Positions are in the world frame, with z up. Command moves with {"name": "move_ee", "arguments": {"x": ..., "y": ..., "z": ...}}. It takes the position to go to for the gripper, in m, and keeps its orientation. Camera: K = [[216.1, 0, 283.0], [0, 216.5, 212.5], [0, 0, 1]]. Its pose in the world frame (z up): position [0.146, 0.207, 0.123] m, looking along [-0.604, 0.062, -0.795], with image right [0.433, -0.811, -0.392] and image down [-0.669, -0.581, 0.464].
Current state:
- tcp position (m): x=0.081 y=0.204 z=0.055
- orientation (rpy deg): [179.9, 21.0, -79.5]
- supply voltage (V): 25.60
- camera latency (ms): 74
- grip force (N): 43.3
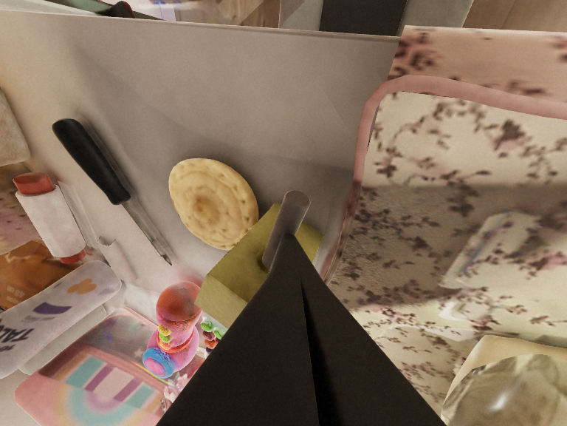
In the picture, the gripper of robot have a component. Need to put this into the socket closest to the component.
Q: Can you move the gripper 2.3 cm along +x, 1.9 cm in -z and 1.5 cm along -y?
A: {"name": "move_ee", "arguments": {"x": 0.104, "y": 0.189, "z": 0.036}}

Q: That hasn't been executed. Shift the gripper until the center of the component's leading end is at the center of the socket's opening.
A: {"name": "move_ee", "arguments": {"x": 0.079, "y": 0.205, "z": 0.053}}
